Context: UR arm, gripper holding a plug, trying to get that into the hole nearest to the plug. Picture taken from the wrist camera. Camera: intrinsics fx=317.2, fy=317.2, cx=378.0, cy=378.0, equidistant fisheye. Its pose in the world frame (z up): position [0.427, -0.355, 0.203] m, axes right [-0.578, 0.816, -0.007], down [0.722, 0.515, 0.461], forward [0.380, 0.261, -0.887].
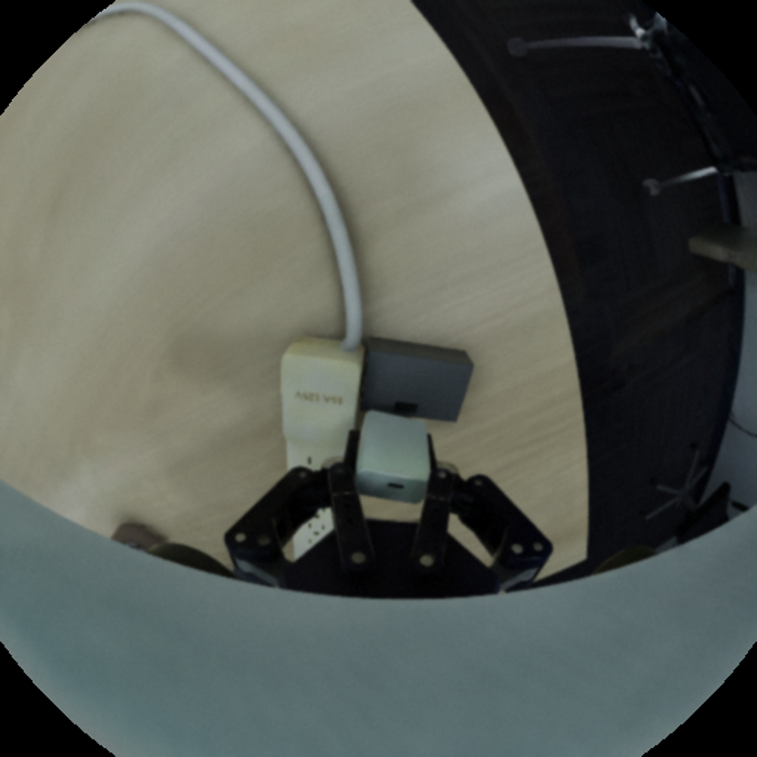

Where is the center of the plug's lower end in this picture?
(393, 412)

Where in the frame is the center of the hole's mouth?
(405, 407)

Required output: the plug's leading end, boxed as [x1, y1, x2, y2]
[382, 406, 405, 418]

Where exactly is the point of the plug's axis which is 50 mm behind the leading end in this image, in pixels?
(393, 470)

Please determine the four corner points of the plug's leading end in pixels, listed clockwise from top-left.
(384, 406), (405, 411), (402, 418), (382, 413)

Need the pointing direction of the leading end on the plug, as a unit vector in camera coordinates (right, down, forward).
[0.04, -0.54, 0.84]

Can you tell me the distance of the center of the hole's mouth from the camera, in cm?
21.1 cm

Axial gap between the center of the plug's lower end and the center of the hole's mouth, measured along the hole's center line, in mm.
3 mm

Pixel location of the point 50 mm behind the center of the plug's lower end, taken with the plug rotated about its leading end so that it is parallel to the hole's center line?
(396, 464)

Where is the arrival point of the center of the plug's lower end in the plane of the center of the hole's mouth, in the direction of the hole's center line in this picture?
(393, 410)

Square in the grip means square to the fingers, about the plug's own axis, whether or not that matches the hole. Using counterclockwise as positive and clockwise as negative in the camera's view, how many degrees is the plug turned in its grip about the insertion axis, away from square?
-12°

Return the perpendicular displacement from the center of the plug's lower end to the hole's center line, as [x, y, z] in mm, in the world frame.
[-6.4, 5.6, 0.0]

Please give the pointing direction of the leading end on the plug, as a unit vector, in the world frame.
[-0.09, -0.02, -1.00]

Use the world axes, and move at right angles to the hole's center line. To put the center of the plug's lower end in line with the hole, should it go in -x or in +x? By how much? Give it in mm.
-x, 6 mm

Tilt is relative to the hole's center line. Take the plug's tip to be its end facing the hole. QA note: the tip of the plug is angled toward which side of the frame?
Right

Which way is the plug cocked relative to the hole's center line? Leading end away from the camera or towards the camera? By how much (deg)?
towards, 5 degrees

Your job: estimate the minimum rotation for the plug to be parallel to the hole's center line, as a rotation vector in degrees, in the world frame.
[1, -5, 0]

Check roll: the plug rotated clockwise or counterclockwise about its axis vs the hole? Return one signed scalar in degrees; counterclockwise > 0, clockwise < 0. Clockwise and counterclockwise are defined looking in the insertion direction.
-6

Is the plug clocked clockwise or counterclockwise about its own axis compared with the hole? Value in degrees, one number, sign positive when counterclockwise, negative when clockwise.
-6
